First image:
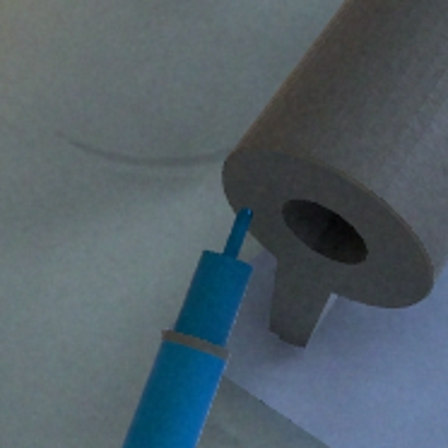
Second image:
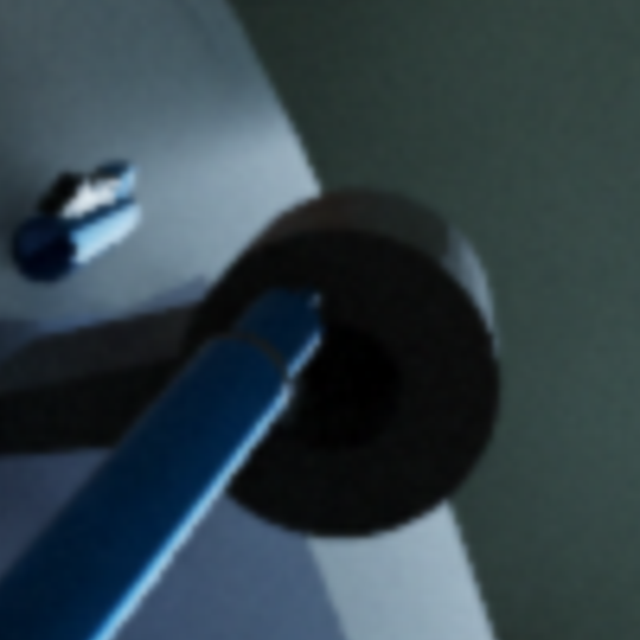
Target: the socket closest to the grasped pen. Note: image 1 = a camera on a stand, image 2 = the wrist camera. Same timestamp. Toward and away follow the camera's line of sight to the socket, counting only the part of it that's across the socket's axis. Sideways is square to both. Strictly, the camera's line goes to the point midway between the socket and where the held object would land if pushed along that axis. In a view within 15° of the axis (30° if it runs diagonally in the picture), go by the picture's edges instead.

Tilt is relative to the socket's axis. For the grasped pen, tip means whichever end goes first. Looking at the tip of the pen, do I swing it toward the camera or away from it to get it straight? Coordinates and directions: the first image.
Away
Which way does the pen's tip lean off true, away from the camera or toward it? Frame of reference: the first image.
Toward
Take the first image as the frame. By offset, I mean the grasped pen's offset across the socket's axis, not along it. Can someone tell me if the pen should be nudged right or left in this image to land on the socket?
It should be nudged right.
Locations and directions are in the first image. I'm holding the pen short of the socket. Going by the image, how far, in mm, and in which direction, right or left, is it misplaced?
13 mm, left
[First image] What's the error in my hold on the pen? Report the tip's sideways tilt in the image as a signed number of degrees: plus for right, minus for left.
-15°
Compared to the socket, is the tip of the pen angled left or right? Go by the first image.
Left.
